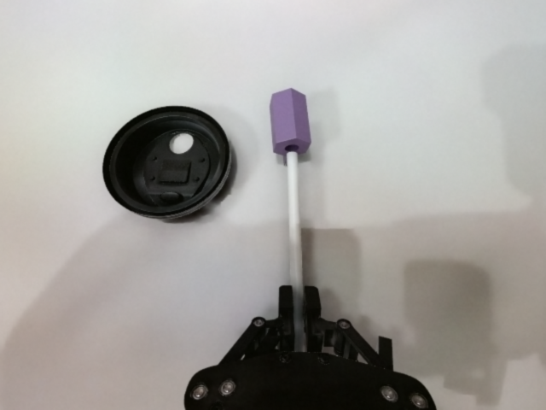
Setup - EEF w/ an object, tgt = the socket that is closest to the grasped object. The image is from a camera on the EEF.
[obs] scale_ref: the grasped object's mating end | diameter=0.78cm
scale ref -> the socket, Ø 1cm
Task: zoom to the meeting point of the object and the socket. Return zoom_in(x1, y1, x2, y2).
zoom_in(240, 110, 340, 210)
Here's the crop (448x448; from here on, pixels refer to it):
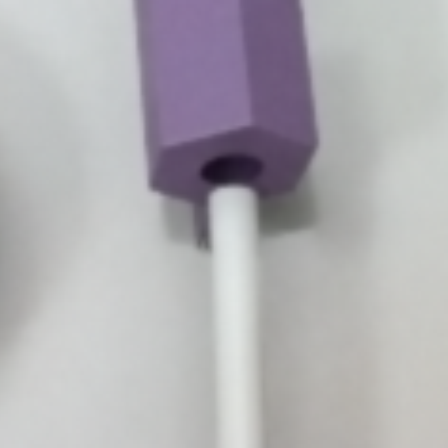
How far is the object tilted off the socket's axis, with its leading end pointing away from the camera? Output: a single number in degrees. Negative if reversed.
1.2
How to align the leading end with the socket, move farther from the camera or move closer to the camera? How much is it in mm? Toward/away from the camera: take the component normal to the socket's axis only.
7.2 mm closer
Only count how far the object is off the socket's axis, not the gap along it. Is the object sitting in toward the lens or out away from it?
out
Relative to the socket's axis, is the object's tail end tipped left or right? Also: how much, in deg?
3.9° left
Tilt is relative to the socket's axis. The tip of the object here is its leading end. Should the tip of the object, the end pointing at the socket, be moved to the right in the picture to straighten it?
No
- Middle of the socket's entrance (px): [231, 170]
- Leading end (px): [233, 197]
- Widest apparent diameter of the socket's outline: 65 px
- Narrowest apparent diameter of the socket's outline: 30 px
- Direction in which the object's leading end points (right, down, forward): [0.00, -0.96, 0.29]
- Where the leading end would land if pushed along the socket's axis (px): [232, 191]
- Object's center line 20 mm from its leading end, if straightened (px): [245, 315]
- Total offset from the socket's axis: 7.2 mm
